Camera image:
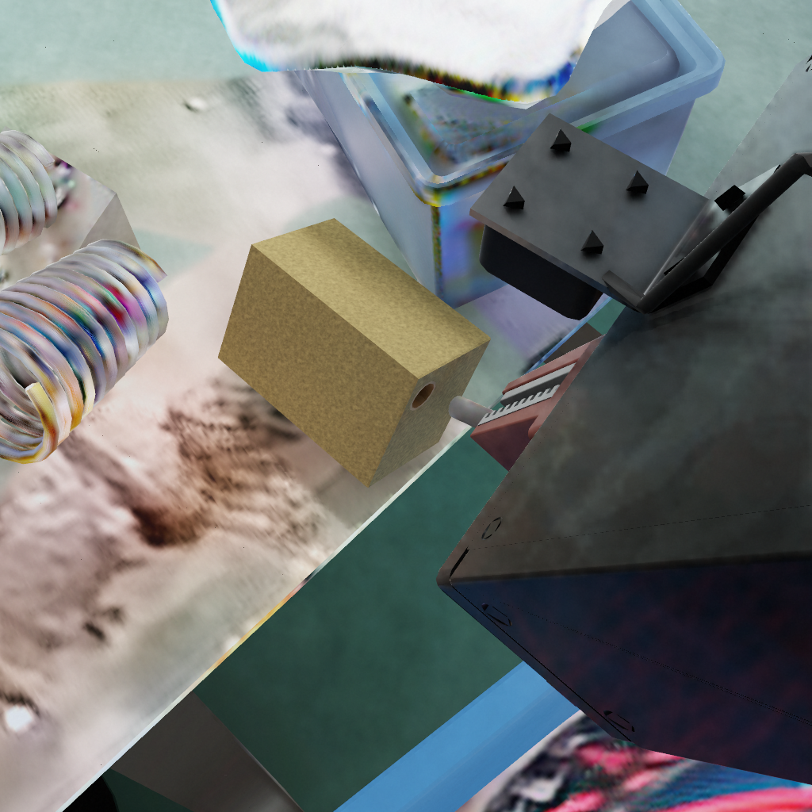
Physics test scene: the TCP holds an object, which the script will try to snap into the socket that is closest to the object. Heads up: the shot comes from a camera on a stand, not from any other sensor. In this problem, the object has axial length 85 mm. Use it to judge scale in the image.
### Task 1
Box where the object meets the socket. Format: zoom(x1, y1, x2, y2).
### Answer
zoom(390, 340, 490, 440)
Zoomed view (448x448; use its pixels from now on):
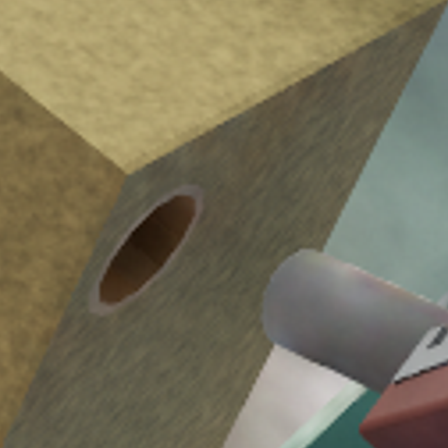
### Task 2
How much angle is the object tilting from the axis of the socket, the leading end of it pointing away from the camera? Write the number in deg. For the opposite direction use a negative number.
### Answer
+10
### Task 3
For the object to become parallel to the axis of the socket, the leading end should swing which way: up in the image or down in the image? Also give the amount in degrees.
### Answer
13° up
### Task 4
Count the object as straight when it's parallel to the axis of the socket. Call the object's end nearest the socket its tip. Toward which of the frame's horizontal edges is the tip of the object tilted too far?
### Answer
Toward the bottom edge
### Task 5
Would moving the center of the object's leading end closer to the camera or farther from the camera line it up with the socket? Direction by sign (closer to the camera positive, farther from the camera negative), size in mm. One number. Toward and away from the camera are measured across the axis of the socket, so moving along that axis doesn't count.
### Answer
+6.7
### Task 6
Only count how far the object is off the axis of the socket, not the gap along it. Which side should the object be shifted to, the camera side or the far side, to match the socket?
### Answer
The camera side, 6.7 mm.
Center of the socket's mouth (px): (147, 249)
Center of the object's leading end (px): (276, 288)
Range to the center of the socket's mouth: 27.5 cm
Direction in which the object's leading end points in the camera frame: [-0.81, -0.37, 0.46]
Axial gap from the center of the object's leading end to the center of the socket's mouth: 5.9 mm
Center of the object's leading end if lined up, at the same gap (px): (219, 308)
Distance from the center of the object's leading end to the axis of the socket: 7.4 mm
